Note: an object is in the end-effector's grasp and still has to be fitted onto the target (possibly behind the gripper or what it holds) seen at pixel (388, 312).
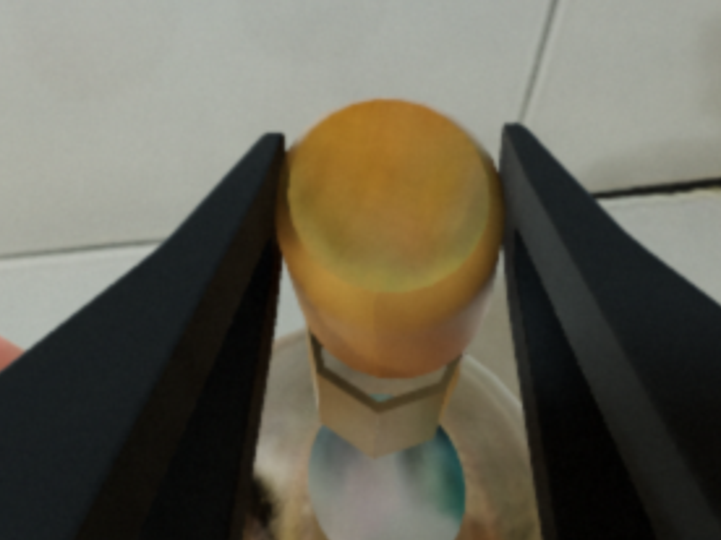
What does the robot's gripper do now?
Swing the object's rear end 3° to the far side, pivoting on its lower end. Move the object 6 mm to the near side. Then slide it straight on.
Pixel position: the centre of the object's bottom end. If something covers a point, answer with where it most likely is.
[393, 265]
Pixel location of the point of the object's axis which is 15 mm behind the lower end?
[396, 227]
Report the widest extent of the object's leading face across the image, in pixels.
209
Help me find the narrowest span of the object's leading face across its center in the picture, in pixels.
198
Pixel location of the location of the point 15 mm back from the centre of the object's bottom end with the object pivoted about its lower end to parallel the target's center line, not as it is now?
[397, 222]
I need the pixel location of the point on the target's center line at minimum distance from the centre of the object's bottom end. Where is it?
[389, 304]
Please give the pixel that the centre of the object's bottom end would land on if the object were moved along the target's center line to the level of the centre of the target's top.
[392, 274]
